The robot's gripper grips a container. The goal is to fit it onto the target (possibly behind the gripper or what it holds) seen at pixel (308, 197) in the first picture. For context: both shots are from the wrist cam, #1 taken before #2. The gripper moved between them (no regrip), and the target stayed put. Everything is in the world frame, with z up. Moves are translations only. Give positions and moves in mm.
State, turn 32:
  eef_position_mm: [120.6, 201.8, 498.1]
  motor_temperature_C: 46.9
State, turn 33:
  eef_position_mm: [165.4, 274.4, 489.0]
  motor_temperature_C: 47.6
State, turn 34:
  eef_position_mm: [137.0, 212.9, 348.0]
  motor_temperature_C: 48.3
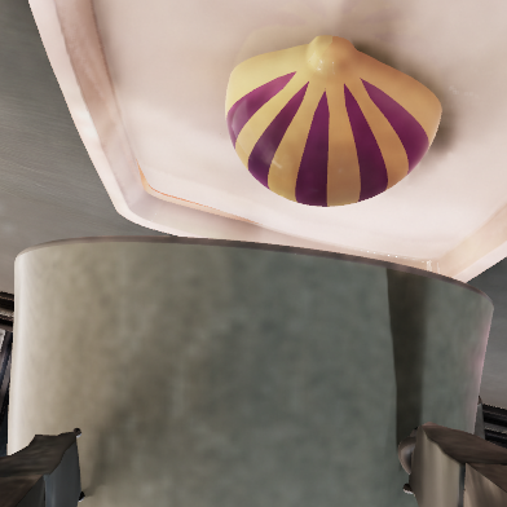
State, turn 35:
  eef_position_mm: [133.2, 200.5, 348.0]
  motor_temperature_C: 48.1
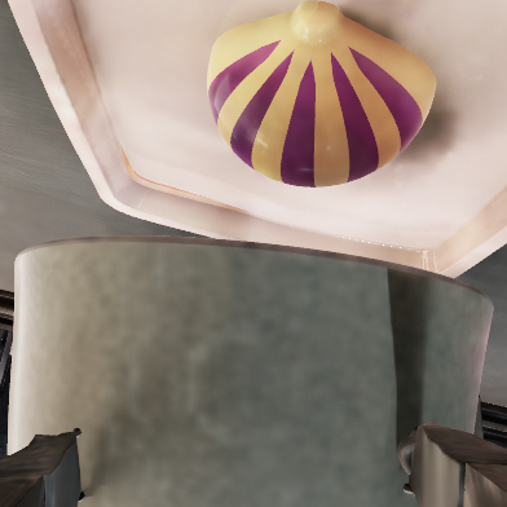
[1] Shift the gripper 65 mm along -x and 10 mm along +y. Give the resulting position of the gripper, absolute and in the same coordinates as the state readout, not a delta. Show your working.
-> Now at [133.2, 200.5, 348.0]
Move by [-65.0, 10.0, 0.0]
x: 133.2 - 65.0 = 68.2
y: 200.5 + 10.0 = 210.5
z: 348.0 + 0.0 = 348.0
Answer: [68.2, 210.5, 348.0]
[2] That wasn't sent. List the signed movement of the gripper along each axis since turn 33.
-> [-32.2, -73.9, -141.0]
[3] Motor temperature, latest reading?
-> 48.1 C
